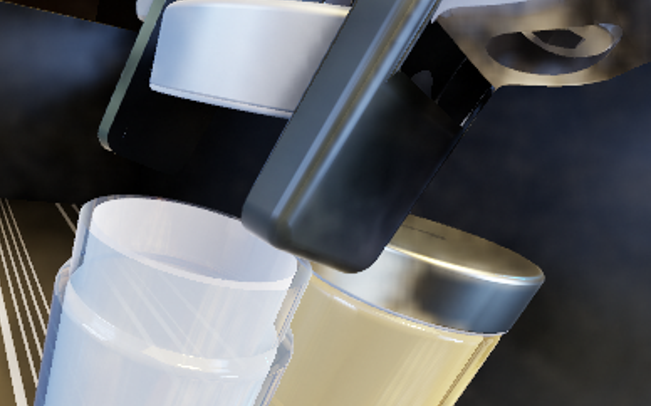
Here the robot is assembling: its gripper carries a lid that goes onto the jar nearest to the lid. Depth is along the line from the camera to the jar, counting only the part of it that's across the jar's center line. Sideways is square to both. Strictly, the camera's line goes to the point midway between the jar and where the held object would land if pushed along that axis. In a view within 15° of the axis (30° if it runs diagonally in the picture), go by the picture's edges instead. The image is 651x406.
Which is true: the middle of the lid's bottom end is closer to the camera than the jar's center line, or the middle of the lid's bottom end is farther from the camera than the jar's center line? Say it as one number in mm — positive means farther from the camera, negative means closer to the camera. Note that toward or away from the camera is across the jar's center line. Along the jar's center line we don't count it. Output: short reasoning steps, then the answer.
Lower end at [275, 109], jar at [174, 289]
Gap along the axis ≈ 32.8 mm
Pushed straight on, it lands at [217, 275]
Its miss has a component of 26.8 px farther from the camera
Scale that way ≈ 2.07 px/mm
Offset = 26.8 / 2.07 = 12.9 mm
Answer: 12.9
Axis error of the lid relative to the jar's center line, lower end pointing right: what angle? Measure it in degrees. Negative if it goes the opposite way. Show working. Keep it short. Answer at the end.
Lower end at [275, 109]
10 mm back along its center line: [295, 45]
If it were straight, that would be at [297, 46]
The difference has a component of 1.4 px left
At about 6.49 px/mm, that's 1.4 / 6.49 = 0.2 mm
Its back end leans asin(0.2 / 10) = 1° that way, so its lower end points right
Answer: 1
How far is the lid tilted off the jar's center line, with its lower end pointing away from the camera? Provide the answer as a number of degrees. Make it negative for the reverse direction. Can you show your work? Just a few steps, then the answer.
If it were straight, the lid would be seen about 89° from end-on
It's seen about 88° from end-on
Its back end leans 89 - 88 = 1° closer to the camera, so its lower end points farther from the camera
Answer: 1
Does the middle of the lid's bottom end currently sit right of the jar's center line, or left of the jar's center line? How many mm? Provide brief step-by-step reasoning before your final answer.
Lower end at [275, 109], jar at [174, 289]
Gap along the axis ≈ 32.8 mm
Pushed straight on, it lands at [217, 275]
Its miss has a component of 36.4 px right
Scale that way ≈ 5.35 px/mm
Offset = 36.4 / 5.35 = 6.8 mm
Answer: 6.8 mm right
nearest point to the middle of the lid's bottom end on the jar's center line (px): [231, 102]
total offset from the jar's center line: 14.6 mm
